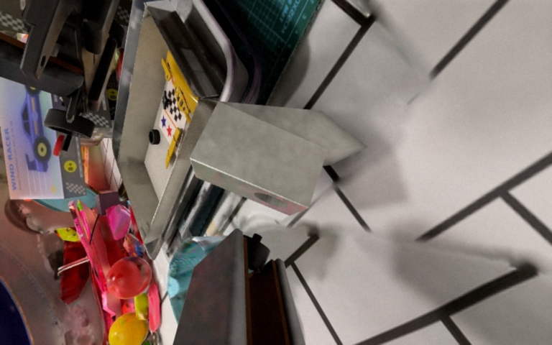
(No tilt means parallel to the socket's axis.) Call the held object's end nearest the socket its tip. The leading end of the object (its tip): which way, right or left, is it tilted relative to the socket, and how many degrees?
Right, 6.5°

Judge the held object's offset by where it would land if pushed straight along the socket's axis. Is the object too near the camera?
Yes

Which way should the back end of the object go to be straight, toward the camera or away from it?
Away from the camera, by 10.3°.

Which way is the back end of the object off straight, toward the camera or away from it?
Toward the camera, by 10.3°.

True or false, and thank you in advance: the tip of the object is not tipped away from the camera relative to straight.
False
